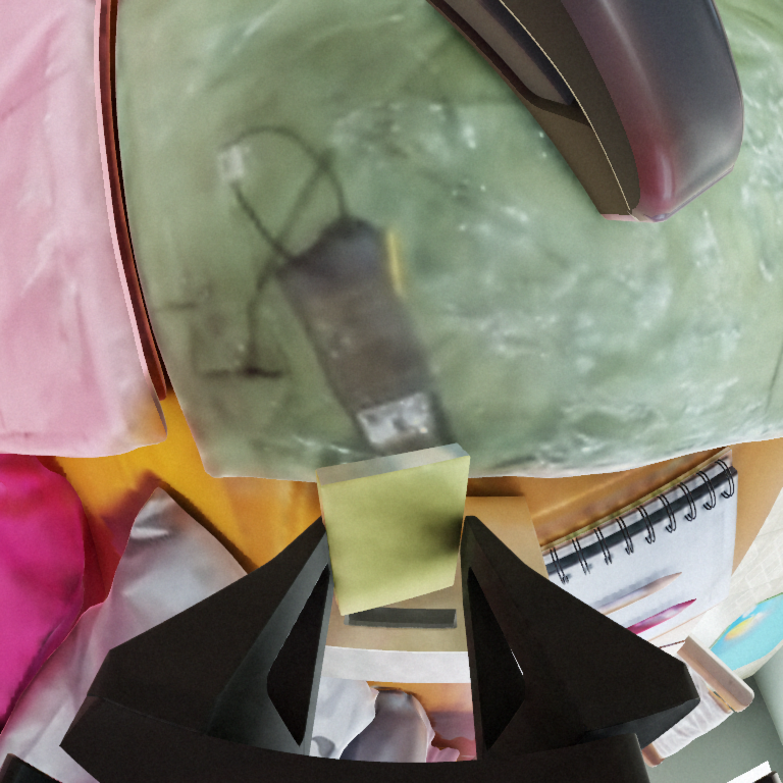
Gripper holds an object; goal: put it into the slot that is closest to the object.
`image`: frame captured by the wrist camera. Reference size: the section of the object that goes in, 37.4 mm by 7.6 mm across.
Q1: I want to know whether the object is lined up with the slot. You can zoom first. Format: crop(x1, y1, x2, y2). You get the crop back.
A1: crop(220, 380, 500, 660)
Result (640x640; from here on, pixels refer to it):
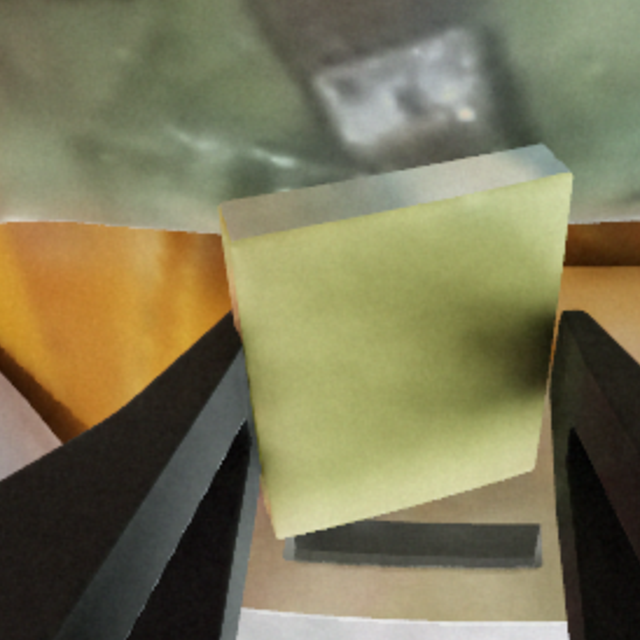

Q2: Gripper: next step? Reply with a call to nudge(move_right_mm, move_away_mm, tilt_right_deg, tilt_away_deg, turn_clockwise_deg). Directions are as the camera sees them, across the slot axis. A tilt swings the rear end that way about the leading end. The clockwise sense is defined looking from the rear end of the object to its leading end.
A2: nudge(1.6, 0.8, 0, -1, 23)

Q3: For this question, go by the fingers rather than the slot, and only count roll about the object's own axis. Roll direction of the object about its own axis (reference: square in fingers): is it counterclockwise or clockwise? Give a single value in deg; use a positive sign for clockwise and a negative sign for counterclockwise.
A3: -20.6
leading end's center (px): [401, 490]
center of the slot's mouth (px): [413, 544]
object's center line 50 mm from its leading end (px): [403, 195]
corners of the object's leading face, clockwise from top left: [263, 501], [514, 436], [536, 472], [276, 543]
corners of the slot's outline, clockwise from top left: [289, 515], [540, 523], [543, 569], [281, 560]
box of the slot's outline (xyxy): [281, 515, 543, 569]
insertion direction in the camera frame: [0.01, 0.91, 0.42]
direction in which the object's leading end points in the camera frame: [0.00, 0.92, 0.40]
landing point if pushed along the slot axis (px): [402, 549]
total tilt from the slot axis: 1.5°
